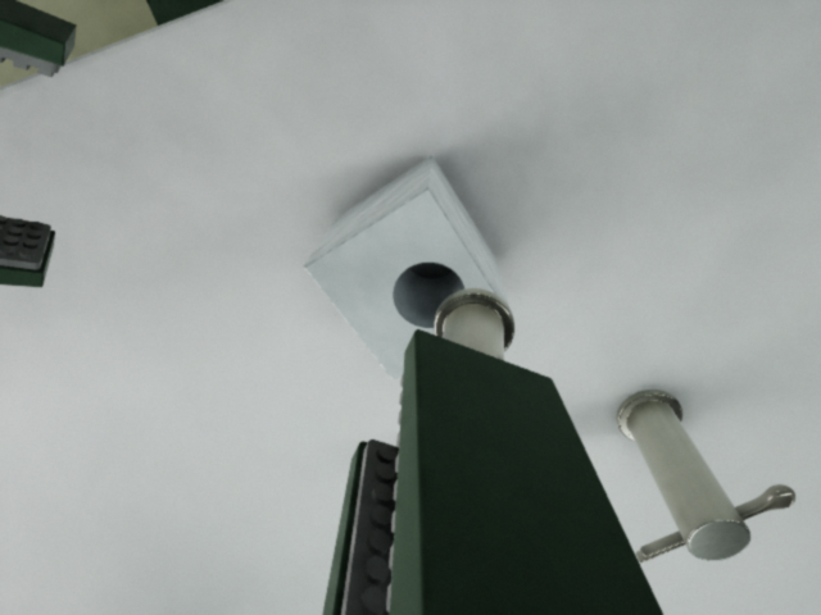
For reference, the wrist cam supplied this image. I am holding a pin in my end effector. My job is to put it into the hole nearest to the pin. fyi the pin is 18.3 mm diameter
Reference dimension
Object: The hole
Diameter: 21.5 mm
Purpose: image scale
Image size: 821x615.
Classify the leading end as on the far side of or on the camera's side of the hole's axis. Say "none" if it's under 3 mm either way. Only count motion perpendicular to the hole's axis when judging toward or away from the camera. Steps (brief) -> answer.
Leading end at [474, 323], hole at [429, 296]
Gap along the axis ≈ 31.1 mm
Pushed straight in, it lands at [468, 272]
Its miss has a component of 23.0 px towards the camera
Scale that way ≈ 3.14 px/mm
Offset = 23.0 / 3.14 = 7.3 mm
Final answer: camera's side
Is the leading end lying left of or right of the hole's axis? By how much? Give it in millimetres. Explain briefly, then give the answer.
Leading end at [474, 323], hole at [429, 296]
Gap along the axis ≈ 31.1 mm
Pushed straight in, it lands at [468, 272]
Its miss has a component of 39.8 px right
Scale that way ≈ 3.44 px/mm
Offset = 39.8 / 3.44 = 11.6 mm
Final answer: right, 11.6 mm
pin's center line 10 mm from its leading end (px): [472, 344]
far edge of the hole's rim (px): [430, 328]
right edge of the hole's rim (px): [465, 295]
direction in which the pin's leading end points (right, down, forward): [0.15, -0.42, 0.90]
